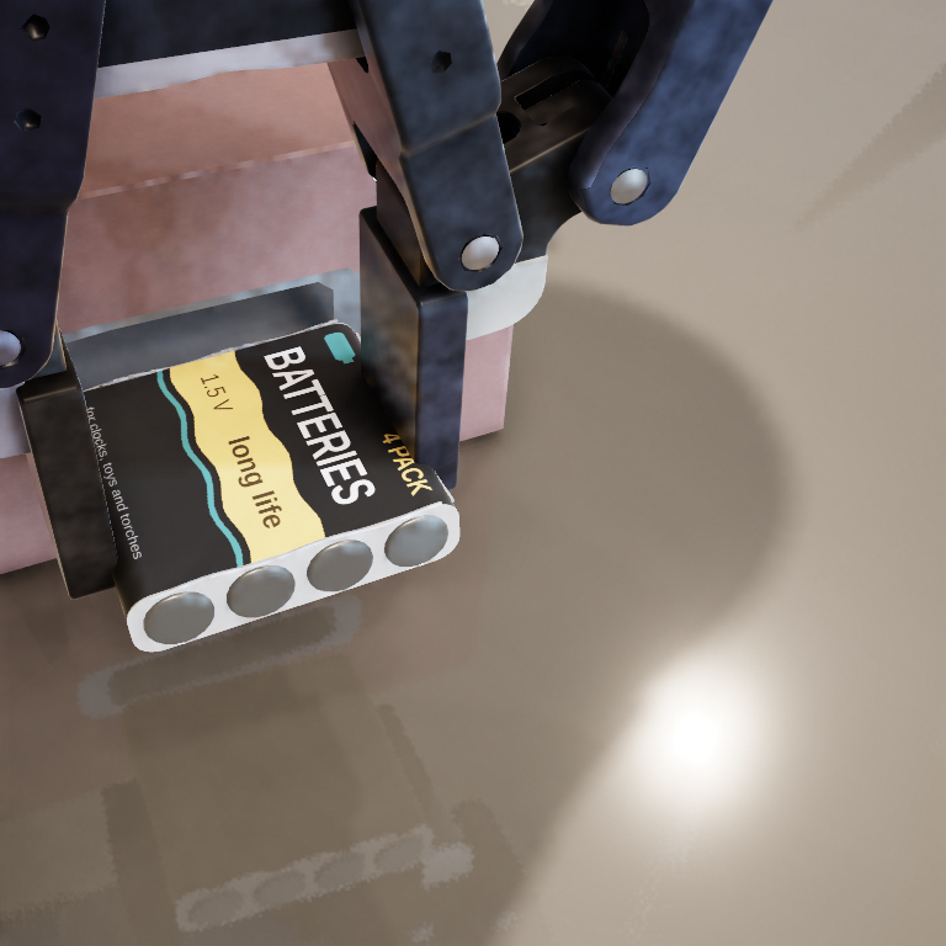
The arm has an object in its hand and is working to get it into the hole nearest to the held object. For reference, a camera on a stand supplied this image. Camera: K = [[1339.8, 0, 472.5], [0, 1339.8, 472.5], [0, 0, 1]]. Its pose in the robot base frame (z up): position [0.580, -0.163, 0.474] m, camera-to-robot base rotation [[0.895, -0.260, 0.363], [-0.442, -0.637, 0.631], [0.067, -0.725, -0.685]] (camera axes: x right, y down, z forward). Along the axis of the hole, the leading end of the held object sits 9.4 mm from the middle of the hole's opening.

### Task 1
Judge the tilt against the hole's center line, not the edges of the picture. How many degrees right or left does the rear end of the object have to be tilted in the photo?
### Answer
2.9° right.
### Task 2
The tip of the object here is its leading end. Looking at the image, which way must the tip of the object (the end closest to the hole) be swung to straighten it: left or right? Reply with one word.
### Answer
left
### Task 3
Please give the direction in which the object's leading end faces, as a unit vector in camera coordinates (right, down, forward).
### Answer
[-0.40, -0.65, 0.65]
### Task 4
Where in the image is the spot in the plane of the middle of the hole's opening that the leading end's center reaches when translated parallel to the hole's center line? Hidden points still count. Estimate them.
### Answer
[193, 343]
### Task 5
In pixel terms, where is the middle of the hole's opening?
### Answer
[196, 342]
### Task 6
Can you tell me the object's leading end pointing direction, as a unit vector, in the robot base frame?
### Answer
[0.05, 1.00, 0.00]
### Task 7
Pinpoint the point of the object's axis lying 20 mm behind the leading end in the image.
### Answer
[251, 465]
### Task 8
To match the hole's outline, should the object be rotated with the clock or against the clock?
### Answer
with
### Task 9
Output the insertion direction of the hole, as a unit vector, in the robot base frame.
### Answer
[0.00, 1.00, 0.00]
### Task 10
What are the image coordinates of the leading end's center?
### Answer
[212, 379]
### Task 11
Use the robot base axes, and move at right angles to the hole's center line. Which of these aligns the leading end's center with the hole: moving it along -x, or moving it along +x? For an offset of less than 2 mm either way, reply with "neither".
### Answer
neither
